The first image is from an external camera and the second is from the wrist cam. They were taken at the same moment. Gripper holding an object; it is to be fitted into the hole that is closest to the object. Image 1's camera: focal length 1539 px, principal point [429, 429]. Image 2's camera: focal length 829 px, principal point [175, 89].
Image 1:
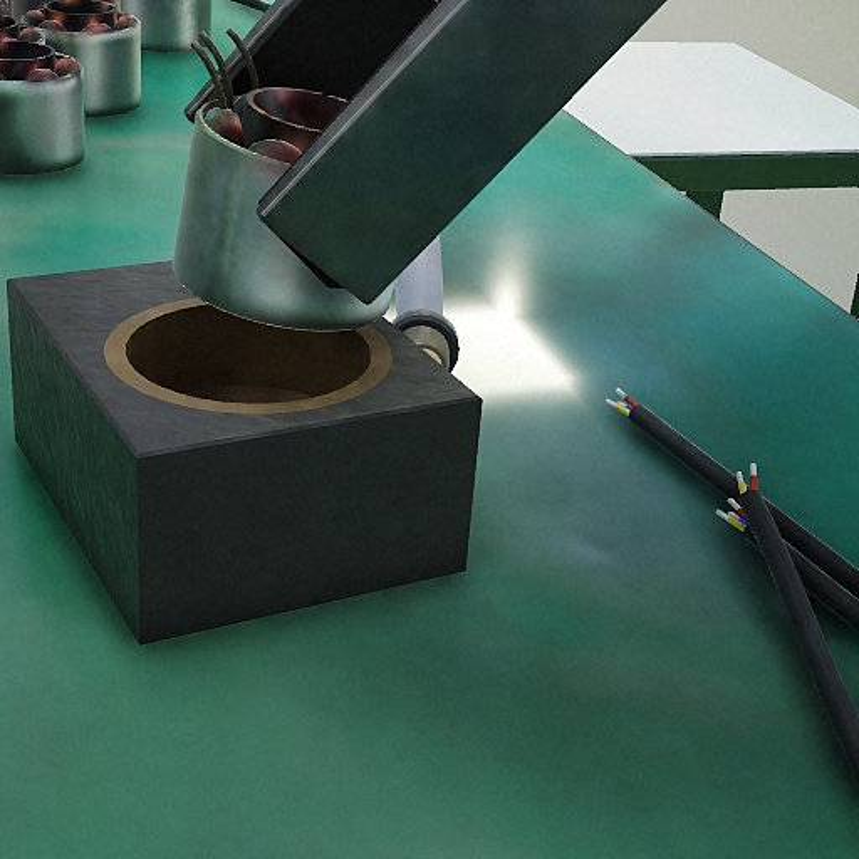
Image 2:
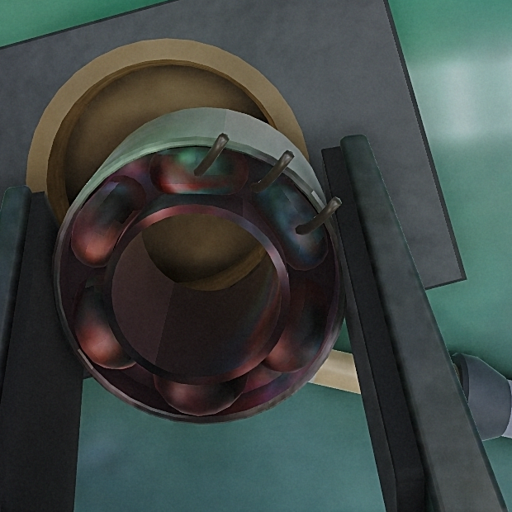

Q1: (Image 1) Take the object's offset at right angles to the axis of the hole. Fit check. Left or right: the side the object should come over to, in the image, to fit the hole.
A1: Left
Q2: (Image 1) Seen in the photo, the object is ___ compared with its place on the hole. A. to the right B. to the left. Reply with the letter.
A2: A
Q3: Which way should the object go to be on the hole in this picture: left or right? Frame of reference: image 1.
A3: left
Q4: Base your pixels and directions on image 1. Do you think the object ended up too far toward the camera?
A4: No
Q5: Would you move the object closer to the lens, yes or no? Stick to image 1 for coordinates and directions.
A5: Yes
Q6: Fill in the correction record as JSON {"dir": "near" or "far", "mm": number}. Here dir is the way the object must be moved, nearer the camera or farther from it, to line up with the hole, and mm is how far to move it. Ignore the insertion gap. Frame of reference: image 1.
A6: {"dir": "near", "mm": 9}
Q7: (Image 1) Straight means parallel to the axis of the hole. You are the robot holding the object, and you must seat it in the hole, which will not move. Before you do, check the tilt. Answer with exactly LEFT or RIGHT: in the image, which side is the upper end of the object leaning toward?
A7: RIGHT
